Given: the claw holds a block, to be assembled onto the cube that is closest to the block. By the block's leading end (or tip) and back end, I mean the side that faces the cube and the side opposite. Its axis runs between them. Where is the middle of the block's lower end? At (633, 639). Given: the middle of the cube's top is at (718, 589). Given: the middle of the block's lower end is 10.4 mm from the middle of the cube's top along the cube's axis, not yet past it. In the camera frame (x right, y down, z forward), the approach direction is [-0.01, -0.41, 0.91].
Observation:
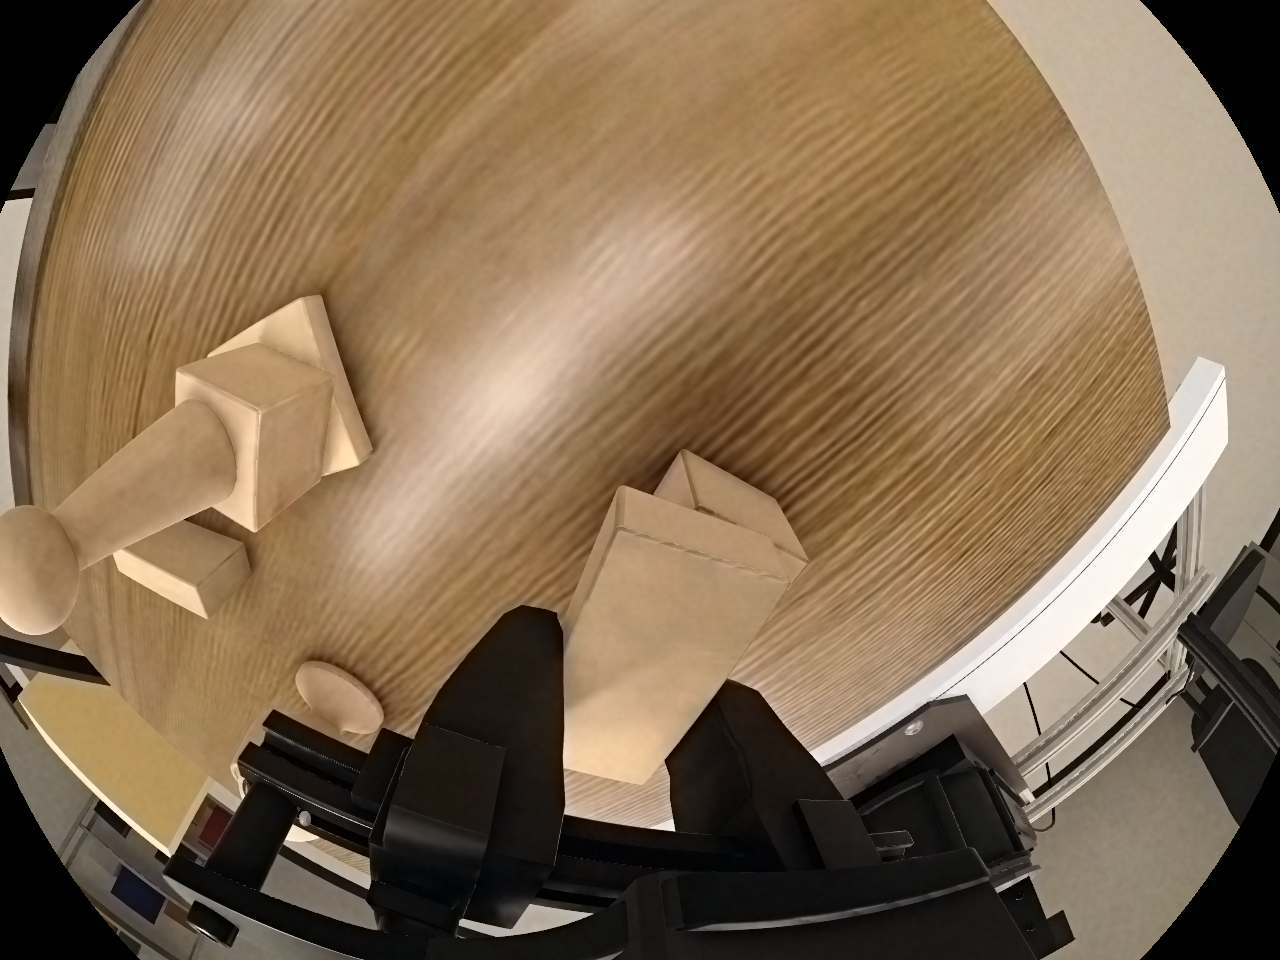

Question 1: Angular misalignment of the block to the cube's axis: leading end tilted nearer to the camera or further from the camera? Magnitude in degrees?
Further, 1°
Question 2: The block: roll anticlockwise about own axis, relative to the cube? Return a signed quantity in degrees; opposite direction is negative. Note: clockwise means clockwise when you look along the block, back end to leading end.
7
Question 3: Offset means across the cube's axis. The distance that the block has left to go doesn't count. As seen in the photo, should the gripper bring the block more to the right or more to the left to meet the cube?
It should bring it more to the right.
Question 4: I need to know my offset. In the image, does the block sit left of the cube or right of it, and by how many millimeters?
Left of it, 18.1 mm
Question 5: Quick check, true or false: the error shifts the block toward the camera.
False
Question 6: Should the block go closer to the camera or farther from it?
Closer
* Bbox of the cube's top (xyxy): [621, 502, 814, 656]
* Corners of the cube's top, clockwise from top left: (698, 502), (814, 561), (732, 656), (621, 613)
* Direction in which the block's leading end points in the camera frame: [-0.02, -0.40, 0.92]
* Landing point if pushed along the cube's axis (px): (633, 606)
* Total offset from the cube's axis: 18.2 mm
